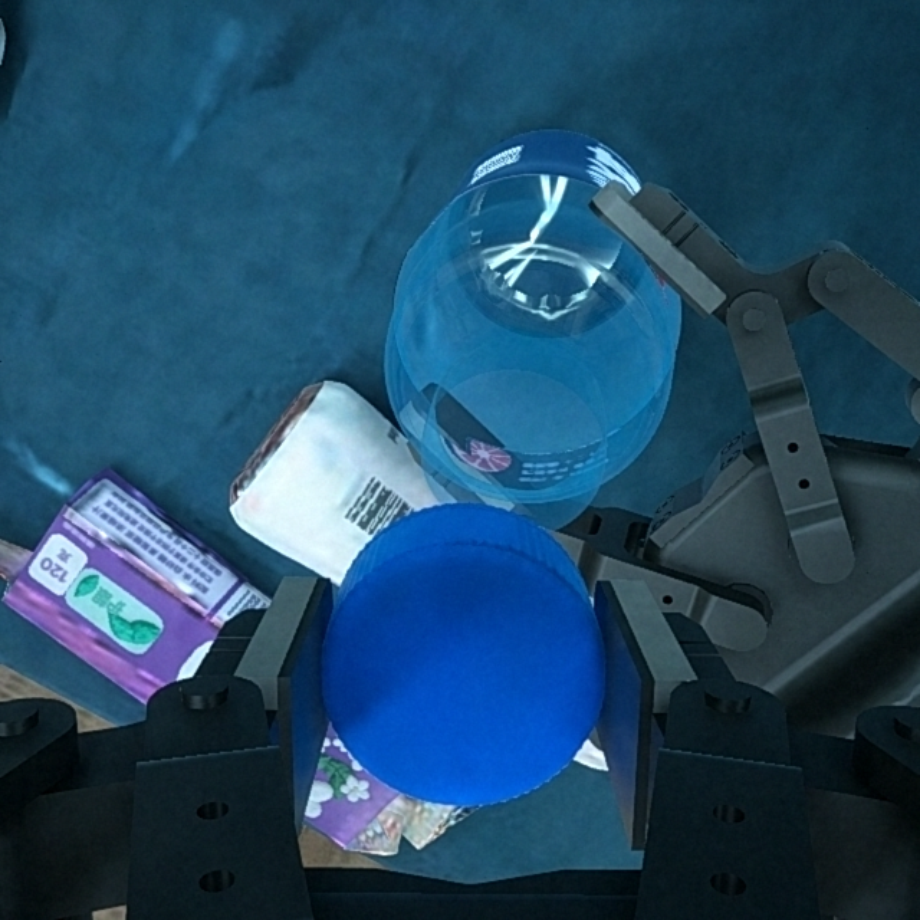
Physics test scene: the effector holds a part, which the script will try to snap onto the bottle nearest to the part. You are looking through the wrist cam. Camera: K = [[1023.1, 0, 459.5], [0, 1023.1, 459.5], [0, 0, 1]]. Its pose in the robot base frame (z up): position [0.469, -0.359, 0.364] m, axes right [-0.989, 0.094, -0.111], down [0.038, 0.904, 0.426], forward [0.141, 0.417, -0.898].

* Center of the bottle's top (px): (512,457)
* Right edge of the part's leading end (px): (589,645)
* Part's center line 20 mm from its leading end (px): (463,680)
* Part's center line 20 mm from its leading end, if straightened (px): (447,707)
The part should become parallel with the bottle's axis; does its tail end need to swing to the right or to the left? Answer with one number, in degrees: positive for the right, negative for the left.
-5
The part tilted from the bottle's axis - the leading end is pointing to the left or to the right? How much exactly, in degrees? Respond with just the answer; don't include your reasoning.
Left, 5°
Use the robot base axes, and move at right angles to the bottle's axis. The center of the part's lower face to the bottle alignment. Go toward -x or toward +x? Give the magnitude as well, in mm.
-x, 6.5 mm
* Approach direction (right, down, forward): [0.11, -0.43, 0.90]
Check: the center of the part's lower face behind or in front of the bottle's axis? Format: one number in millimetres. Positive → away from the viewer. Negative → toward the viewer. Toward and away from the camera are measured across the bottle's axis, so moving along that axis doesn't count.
14.4
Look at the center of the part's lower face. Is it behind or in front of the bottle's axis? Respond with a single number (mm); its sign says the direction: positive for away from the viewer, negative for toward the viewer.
14.4
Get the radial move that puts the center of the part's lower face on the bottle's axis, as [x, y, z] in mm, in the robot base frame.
[-6.5, -13.3, 0.0]
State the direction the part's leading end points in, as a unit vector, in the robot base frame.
[0.13, 0.21, -0.97]
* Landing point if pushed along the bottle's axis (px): (482,523)
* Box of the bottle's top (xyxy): [420, 370, 606, 538]
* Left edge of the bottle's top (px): (419,441)
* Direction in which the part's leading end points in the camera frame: [0.00, -0.22, 0.98]
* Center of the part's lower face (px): (462,626)
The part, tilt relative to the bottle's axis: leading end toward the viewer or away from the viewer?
Away
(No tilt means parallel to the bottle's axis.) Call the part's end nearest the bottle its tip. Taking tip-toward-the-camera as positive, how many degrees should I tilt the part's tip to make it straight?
13 degrees
